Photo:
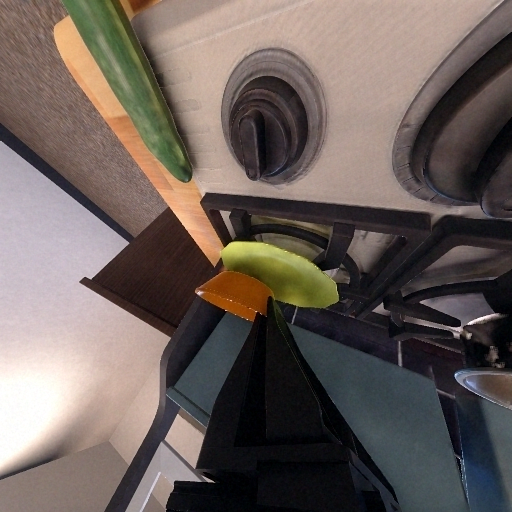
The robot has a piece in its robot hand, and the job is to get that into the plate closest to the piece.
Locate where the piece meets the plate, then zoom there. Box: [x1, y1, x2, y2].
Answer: [140, 180, 350, 390]
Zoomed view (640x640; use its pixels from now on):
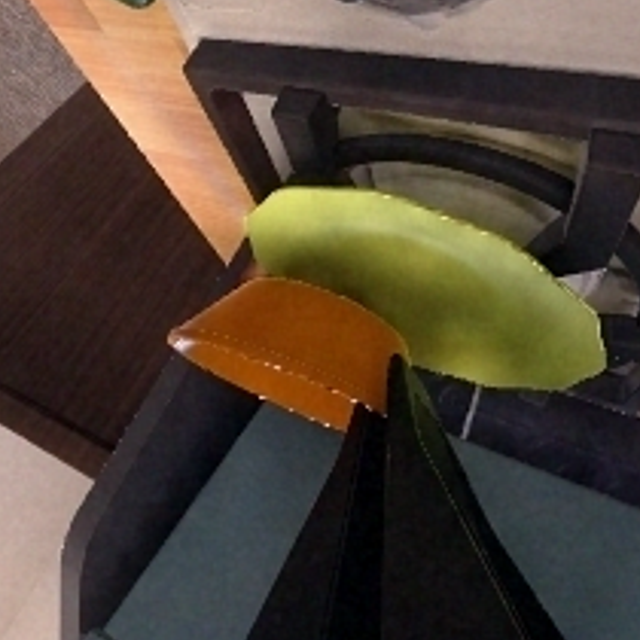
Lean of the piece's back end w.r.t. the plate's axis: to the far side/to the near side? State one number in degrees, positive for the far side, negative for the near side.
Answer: 3
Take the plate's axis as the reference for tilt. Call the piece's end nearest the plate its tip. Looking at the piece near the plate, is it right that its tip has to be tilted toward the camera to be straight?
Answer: No
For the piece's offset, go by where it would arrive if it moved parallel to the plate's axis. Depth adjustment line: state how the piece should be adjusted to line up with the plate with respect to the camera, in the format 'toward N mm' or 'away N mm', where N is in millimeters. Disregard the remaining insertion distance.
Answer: toward 21.3 mm
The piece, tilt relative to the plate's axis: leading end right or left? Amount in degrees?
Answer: left, 4 deg
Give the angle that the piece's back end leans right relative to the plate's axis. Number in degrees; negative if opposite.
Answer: 4
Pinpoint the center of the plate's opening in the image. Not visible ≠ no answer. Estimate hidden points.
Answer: (406, 308)
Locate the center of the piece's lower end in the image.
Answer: (326, 316)
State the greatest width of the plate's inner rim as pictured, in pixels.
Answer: 293 px
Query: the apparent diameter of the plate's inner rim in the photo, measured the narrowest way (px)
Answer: 121 px
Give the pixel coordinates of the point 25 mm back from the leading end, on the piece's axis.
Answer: (295, 392)
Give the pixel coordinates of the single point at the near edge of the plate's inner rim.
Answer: (449, 243)
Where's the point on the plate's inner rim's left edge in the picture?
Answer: (279, 249)
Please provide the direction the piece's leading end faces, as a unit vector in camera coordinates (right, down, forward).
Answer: [0.34, -0.82, 0.45]
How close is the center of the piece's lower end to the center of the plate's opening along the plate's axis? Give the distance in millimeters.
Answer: 5.0 mm
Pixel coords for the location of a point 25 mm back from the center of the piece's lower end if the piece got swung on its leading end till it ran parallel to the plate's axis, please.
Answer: (290, 390)
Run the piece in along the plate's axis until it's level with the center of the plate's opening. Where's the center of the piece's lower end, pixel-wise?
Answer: (333, 303)
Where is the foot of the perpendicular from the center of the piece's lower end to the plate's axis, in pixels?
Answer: (400, 323)
